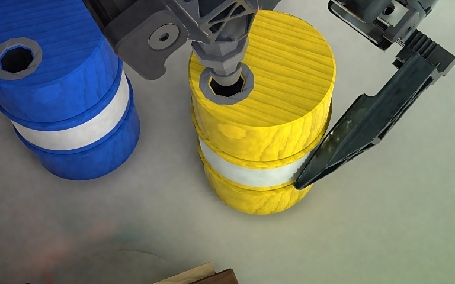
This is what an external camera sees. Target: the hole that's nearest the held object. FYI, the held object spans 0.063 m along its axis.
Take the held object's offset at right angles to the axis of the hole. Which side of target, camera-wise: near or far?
Near.
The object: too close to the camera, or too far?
Too close
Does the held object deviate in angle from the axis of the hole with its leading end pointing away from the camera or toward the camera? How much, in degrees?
away, 2°
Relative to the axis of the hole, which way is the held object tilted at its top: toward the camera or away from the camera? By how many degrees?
toward, 2°
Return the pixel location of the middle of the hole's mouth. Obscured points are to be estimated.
(226, 81)
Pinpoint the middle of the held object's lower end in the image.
(227, 76)
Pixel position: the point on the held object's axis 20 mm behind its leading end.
(220, 45)
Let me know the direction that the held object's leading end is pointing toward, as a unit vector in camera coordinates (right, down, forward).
[0.11, 0.45, 0.88]
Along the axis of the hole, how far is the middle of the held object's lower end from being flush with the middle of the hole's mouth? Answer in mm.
6 mm
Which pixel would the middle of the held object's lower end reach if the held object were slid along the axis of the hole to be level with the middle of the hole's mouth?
(227, 85)
